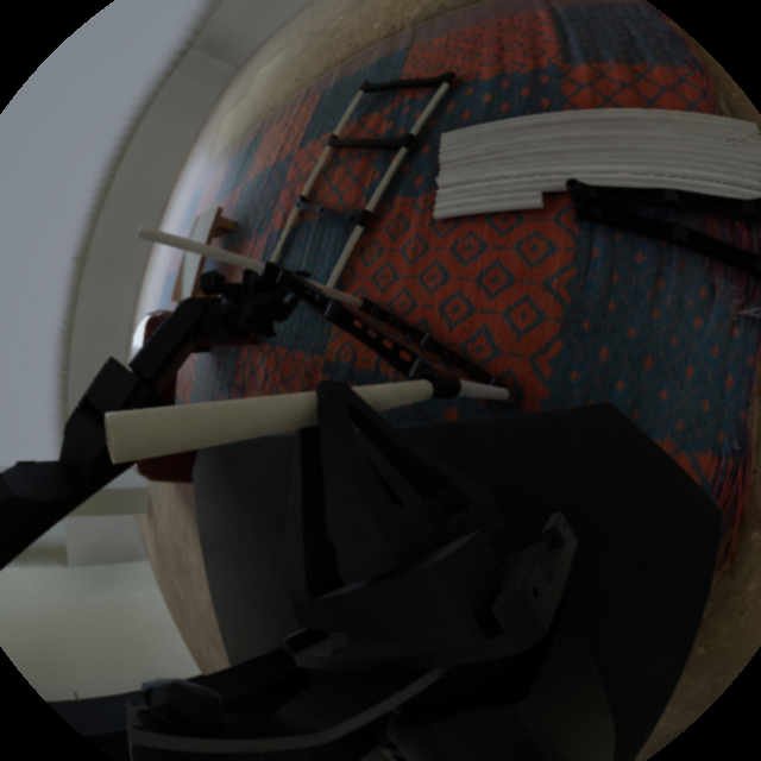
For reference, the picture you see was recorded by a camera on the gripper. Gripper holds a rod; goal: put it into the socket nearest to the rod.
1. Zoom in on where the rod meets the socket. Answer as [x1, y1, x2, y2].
[370, 330, 490, 450]
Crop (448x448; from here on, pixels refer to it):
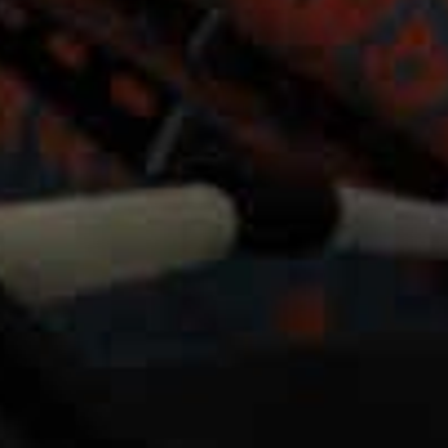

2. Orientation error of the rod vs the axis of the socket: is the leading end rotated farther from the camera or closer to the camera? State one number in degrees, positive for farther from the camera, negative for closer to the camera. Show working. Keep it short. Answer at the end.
Leading end at (202, 223)
50 mm back along its center line: (44, 250)
If it were straight, that would be at (18, 202)
The difference has a component of 29.8 px closer to the camera
At about 5.51 px/mm, that's 29.8 / 5.51 = 5.4 mm
Its tail end leans asin(5.4 / 50) = 6° that way, so its leading end points farther from the camera
Final answer: +6

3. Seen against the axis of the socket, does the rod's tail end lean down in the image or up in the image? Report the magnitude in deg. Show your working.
Leading end at (202, 223)
50 mm back along its center line: (44, 250)
If it were straight, that would be at (18, 202)
The difference has a component of 44.1 px down in the image
At about 7.21 px/mm, that's 44.1 / 7.21 = 6.1 mm
Its tail end leans asin(6.1 / 50) = 7° that way, so its leading end points up in the image
Final answer: down, 7°

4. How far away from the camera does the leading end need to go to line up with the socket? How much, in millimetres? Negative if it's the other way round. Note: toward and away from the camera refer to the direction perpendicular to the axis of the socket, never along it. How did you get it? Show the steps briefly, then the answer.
Leading end at (202, 223), socket at (212, 198)
Gap along the axis ≈ 6.3 mm
Pushed straight in, it lands at (220, 225)
Its miss has a component of 11.6 px closer to the camera
Scale that way ≈ 4.76 px/mm
Offset = 11.6 / 4.76 = 2.4 mm
Final answer: +2.4
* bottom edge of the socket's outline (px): (207, 236)
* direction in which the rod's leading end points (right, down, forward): [0.55, -0.05, 0.83]
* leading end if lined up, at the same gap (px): (194, 195)
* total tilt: 9°
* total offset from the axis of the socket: 5.2 mm
